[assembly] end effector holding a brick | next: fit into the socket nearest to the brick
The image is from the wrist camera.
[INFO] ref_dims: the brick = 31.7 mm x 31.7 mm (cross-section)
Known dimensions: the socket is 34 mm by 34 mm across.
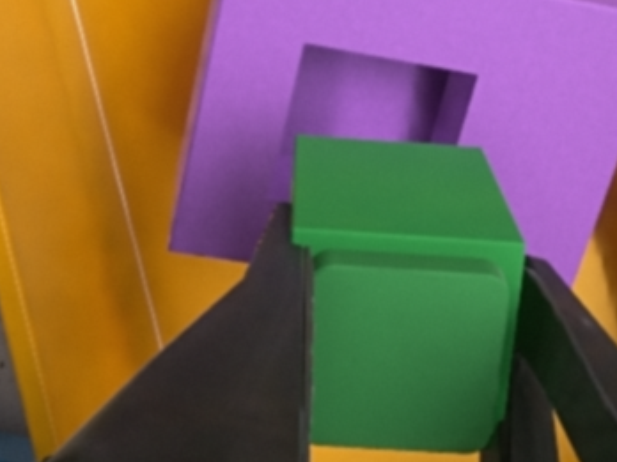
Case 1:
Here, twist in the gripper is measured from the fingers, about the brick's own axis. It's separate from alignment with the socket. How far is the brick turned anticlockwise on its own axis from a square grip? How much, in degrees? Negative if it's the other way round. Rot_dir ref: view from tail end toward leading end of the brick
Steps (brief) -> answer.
Across its leading end, its midline runs from (288, 222) to (472, 234)
Square in the fingers, that would run from (290, 208) to (469, 248)
So it's rolled about 9° anticlockwise
=> +9
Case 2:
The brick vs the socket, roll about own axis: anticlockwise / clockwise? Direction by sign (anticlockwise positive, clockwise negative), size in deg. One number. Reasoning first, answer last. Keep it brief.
Across its leading end, its midline runs from (288, 222) to (472, 234)
Matched to the socket, that would run from (290, 210) to (470, 245)
So it's rolled about 8° anticlockwise
=> +8
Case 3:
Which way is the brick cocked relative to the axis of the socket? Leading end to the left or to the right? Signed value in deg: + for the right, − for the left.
+1
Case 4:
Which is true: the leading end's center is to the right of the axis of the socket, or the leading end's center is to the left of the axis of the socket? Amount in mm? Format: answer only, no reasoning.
Left, 1.6 mm
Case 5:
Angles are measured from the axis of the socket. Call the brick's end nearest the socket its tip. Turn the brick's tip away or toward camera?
toward
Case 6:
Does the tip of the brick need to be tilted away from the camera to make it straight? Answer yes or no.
no
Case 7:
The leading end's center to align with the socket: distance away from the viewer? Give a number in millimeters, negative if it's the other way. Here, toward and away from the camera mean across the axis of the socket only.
-2.8
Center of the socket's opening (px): (371, 137)
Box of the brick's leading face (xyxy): [281, 134, 482, 318]
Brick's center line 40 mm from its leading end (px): (400, 350)
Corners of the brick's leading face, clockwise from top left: (295, 134), (482, 147), (462, 318), (281, 307)
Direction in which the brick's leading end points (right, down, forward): [-0.03, -0.22, 0.98]
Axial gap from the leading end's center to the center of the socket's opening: 26.8 mm
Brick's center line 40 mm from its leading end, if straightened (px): (413, 388)
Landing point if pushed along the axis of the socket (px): (365, 152)
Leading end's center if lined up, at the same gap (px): (387, 212)
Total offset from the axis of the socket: 3.2 mm
